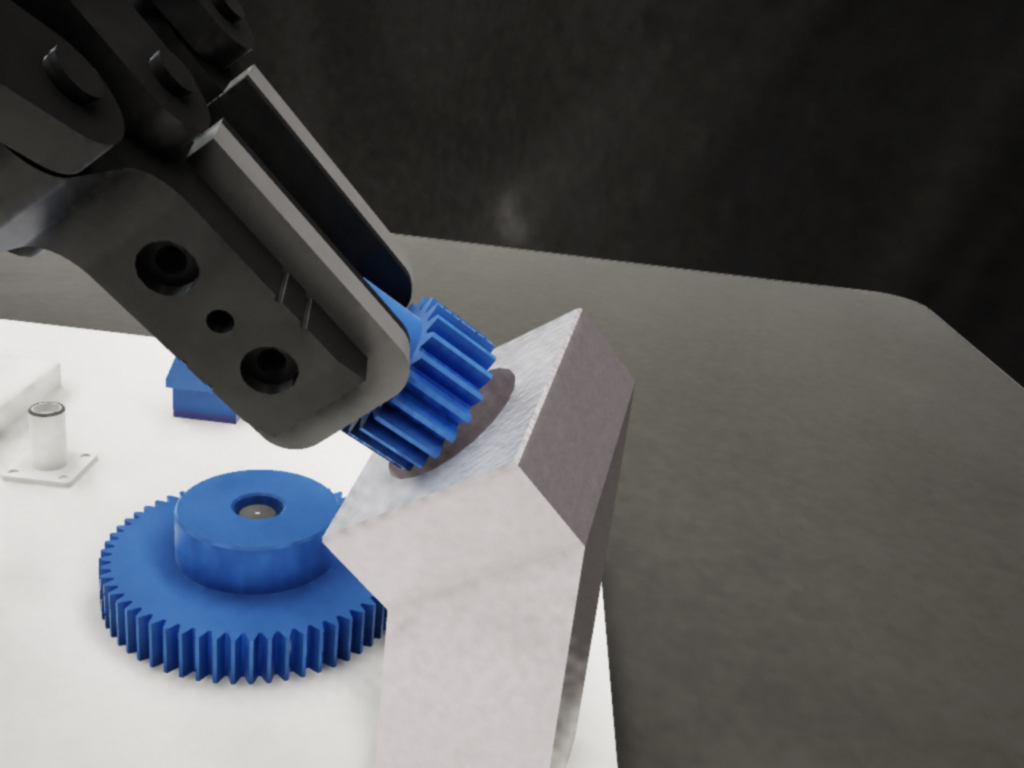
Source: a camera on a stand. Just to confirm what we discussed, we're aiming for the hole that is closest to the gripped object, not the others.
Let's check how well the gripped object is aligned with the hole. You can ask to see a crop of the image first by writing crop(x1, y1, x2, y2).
crop(320, 280, 590, 550)
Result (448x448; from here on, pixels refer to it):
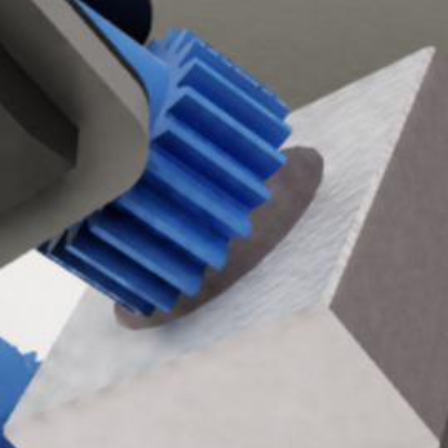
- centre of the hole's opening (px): [217, 234]
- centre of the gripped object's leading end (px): [206, 204]
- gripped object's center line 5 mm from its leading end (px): [161, 173]
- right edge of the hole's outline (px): [318, 150]
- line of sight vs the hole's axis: 70°
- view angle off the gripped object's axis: 68°
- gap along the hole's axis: 4.1 mm
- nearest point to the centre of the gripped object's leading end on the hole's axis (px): [189, 201]
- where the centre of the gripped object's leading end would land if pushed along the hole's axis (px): [234, 238]
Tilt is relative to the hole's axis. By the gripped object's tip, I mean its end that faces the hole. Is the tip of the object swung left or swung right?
It's swung right.
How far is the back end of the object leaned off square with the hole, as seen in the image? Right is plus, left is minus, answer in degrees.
-15°
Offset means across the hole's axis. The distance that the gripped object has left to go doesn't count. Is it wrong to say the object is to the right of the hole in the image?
No
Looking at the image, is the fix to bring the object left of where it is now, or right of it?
The fix is to bring it left.
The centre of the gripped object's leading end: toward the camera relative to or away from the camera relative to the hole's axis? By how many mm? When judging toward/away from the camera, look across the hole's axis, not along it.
toward, 3.5 mm
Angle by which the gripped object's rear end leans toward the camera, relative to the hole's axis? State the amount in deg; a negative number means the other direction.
3
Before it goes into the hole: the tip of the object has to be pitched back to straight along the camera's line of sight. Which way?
Toward the lens
